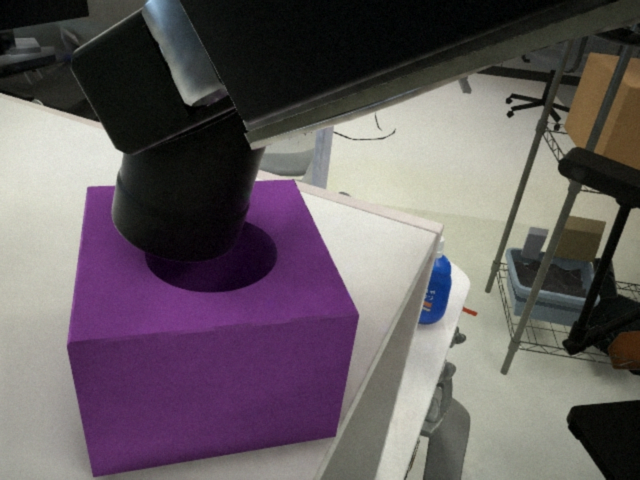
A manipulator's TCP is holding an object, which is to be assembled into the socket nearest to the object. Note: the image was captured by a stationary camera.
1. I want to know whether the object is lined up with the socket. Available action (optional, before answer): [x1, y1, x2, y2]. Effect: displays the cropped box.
[30, 0, 370, 340]
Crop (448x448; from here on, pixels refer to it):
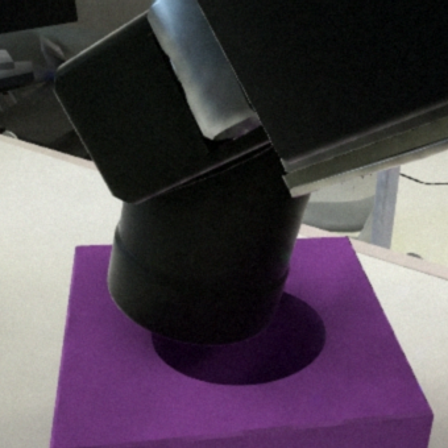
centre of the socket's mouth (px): (240, 330)
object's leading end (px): (193, 298)
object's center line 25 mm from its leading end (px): (220, 183)
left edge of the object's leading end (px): (106, 284)
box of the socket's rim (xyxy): [151, 284, 325, 385]
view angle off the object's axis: 56°
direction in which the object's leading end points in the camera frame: [-0.33, 0.80, 0.51]
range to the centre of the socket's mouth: 14.3 cm
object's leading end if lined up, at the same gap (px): (240, 316)
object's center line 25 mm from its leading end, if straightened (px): (187, 178)
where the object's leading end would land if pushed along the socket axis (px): (193, 312)
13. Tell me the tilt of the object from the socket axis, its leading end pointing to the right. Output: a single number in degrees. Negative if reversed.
-13
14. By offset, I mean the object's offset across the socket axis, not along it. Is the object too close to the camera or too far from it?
Too far
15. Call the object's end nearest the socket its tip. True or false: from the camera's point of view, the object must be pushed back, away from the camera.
False
